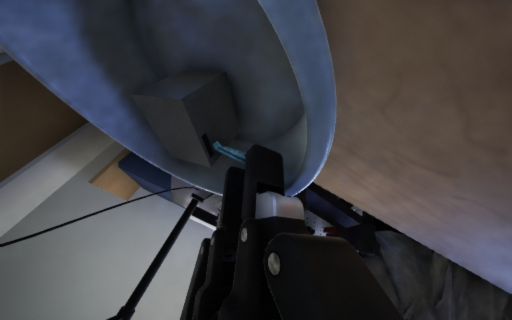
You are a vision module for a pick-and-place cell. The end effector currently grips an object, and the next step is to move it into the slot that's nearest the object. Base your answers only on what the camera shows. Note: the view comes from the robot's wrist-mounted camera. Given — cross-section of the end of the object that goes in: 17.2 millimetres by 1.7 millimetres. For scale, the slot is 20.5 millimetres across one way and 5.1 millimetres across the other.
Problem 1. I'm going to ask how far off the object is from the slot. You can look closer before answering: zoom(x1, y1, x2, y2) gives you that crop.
zoom(180, 90, 280, 190)
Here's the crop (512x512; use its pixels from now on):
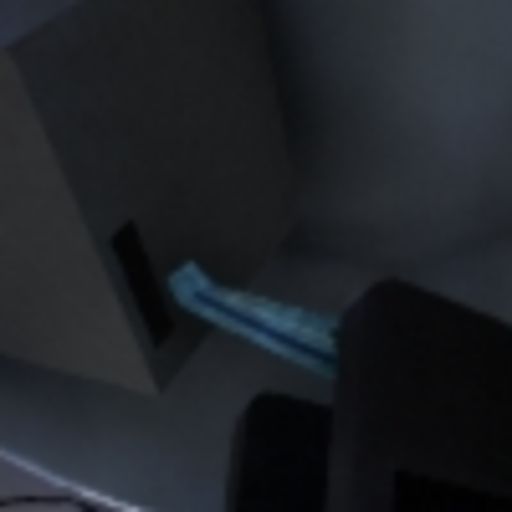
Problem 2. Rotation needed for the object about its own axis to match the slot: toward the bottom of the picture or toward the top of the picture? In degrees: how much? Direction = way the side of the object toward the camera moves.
Down, 4°
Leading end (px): [171, 281]
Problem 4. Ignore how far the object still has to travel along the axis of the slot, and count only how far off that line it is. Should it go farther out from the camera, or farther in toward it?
Farther in toward the camera, 1.8 mm.
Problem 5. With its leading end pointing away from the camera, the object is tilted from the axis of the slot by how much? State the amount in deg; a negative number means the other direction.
-1
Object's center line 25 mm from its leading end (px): [319, 345]
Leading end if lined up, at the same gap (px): [161, 291]
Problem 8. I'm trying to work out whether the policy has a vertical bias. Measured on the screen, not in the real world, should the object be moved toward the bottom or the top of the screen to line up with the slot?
Bottom
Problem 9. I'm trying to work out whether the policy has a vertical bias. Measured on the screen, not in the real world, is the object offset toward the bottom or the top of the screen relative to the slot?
Top
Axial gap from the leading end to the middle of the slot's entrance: 2.8 mm
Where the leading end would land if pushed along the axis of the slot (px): [154, 277]
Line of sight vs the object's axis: 56°
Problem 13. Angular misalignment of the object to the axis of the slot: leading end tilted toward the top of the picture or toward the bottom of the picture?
Up
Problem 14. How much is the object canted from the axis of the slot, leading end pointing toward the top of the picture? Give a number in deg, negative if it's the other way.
10
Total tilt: 10°
